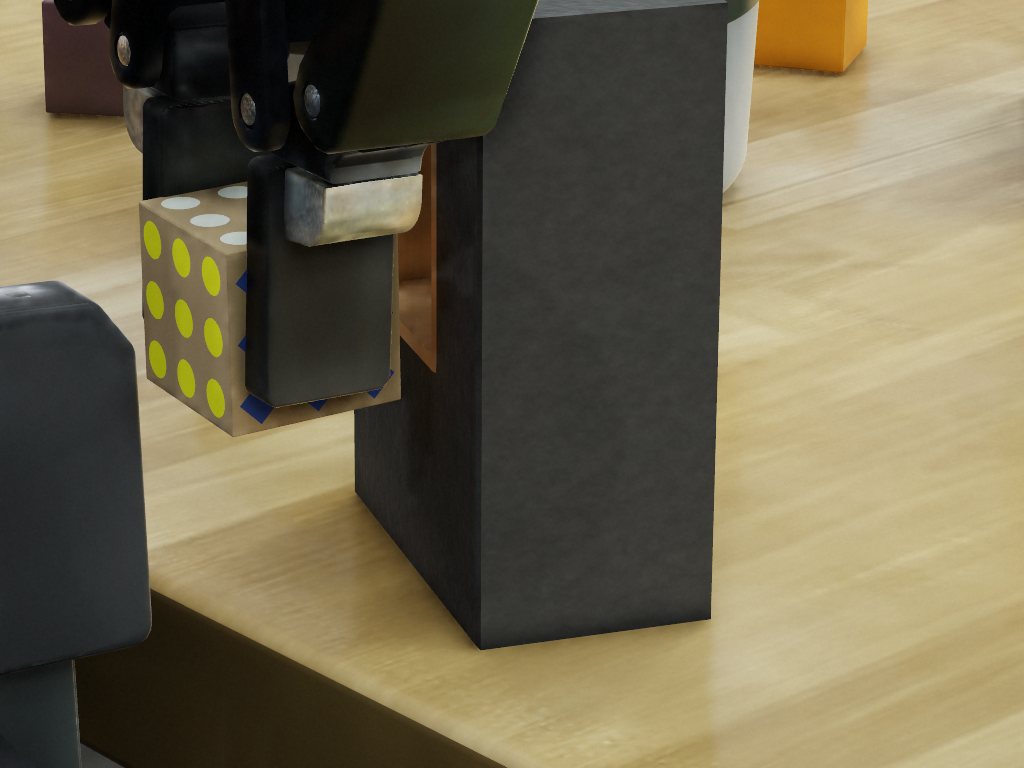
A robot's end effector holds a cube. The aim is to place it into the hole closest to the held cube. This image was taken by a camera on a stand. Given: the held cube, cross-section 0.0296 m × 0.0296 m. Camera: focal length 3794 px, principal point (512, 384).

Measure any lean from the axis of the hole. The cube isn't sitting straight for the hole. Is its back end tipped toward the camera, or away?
Toward
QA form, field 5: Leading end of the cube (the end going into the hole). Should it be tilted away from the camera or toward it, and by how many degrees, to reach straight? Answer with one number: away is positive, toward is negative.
-11.8°
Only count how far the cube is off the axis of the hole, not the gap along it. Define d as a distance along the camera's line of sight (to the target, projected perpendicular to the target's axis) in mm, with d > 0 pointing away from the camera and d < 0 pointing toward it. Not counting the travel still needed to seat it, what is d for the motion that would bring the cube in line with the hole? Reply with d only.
7.7
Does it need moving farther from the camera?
Yes.
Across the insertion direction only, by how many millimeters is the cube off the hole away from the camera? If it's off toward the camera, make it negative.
-7.7 mm
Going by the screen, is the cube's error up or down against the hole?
The error is down on the screen.
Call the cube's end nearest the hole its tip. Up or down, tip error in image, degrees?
Up 5.2°
